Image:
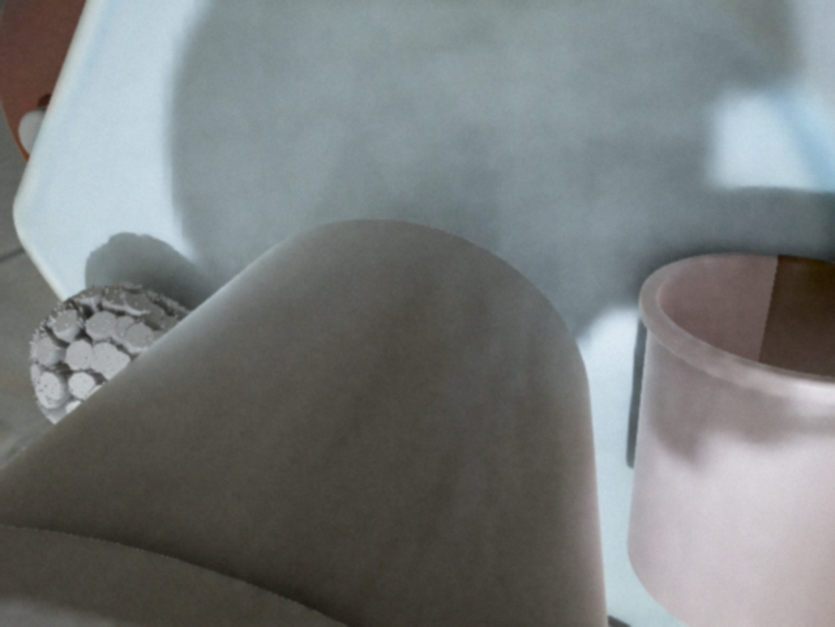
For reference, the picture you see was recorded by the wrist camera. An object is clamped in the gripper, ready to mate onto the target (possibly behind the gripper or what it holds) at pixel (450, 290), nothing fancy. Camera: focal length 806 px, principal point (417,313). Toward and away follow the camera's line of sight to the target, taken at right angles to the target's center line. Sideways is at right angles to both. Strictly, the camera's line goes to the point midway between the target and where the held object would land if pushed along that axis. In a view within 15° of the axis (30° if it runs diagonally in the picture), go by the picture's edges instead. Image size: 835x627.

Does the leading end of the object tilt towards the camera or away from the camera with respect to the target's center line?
Towards
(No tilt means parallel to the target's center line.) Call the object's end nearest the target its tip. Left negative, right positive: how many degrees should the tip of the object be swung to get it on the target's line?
4°
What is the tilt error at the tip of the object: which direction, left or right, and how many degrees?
Left, 4°
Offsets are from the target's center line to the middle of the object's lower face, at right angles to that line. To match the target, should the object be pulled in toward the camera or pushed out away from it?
Pulled in
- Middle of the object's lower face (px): (397,391)
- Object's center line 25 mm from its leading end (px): (378,435)
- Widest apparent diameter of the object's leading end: 382 px
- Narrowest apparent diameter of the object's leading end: 298 px
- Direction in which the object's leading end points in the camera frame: [0.23, -0.51, 0.83]
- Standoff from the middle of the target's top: 8.3 cm
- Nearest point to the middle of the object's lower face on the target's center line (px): (401,371)
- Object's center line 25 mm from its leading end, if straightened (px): (377,426)
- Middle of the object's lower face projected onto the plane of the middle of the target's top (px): (446,306)
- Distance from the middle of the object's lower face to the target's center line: 0.8 cm
